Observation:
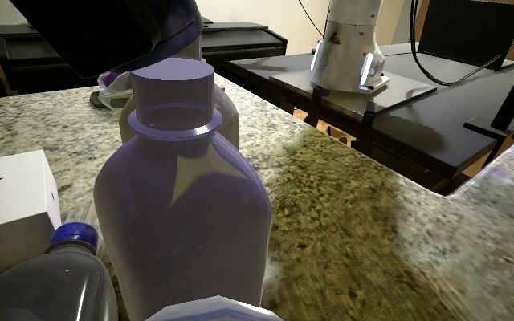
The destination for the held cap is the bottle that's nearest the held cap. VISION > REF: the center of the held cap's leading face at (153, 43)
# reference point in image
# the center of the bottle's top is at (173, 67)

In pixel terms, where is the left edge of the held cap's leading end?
(103, 63)
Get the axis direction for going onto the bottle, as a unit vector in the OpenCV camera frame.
[-0.08, 0.84, 0.54]
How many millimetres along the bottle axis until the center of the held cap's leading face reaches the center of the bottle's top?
8.1 mm
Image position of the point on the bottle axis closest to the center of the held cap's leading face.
(170, 40)
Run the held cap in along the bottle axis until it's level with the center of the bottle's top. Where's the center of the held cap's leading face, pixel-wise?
(157, 71)
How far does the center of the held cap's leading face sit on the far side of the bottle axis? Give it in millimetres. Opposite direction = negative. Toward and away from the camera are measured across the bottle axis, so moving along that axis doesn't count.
-4.8
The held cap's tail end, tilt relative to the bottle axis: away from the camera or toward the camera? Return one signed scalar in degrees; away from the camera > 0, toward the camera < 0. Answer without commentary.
-6.3
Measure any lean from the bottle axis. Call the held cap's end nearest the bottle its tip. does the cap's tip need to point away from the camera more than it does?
no
